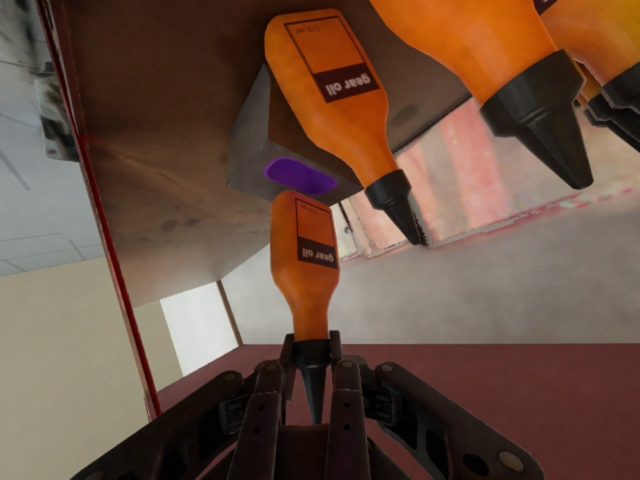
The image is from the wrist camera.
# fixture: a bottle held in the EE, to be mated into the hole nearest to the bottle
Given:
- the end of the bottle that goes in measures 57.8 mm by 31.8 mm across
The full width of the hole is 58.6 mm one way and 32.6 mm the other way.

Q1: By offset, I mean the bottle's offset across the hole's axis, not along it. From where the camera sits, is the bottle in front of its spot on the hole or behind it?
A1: behind
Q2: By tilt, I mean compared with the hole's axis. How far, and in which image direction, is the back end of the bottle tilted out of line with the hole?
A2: 3° to the right
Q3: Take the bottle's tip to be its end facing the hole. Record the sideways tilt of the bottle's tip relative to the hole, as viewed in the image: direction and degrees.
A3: Left, 3°
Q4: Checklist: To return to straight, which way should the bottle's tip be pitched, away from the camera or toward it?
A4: The tip should be pitched 13° toward the camera.
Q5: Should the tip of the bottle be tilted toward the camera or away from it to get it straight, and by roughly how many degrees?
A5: Toward the camera, 13°
